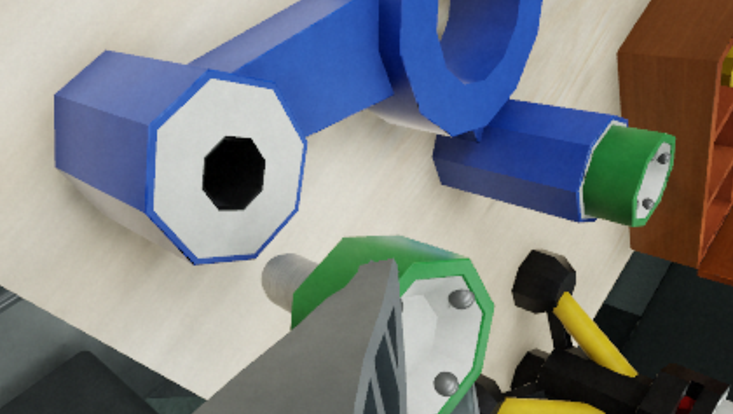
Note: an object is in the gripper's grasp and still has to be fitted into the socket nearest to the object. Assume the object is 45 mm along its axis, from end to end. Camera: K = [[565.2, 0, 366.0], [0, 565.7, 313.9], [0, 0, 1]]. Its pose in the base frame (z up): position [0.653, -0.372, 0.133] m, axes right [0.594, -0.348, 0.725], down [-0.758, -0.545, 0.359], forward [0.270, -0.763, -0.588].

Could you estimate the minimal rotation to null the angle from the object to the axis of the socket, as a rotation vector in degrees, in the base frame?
[9, 4, 0]
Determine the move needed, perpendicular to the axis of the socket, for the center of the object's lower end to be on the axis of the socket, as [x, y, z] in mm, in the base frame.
[7.2, 21.1, 0.0]
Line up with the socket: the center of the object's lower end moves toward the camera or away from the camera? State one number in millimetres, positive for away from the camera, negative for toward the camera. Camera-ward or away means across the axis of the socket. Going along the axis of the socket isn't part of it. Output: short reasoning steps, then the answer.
Leading end at (280, 276), socket at (234, 174)
Gap along the axis ≈ 5.8 mm
Pushed straight in, it lands at (263, 267)
Its miss has a component of 62.5 px away from the camera
Scale that way ≈ 3.83 px/mm
Offset = 62.5 / 3.83 = 16.3 mm
Answer: -16.3
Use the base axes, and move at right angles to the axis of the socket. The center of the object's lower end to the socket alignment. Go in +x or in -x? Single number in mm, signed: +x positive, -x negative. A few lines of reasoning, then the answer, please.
Move down in the image ≈ -15.1 mm, along [-0.91, -0.41, 0.00]
Move away from the camera ≈ -16.3 mm, along [0.41, -0.91, 0.00]
x: -15.1 × -0.91 + -16.3 × 0.41 = 7.1 mm
Answer: 7.1
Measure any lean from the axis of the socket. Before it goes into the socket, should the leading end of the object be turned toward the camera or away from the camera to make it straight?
toward
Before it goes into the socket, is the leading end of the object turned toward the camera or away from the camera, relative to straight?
away
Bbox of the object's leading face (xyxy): [258, 251, 301, 299]
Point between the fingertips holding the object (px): (388, 326)
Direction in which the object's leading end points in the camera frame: [-0.62, -0.32, 0.71]
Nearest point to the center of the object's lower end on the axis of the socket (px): (252, 181)
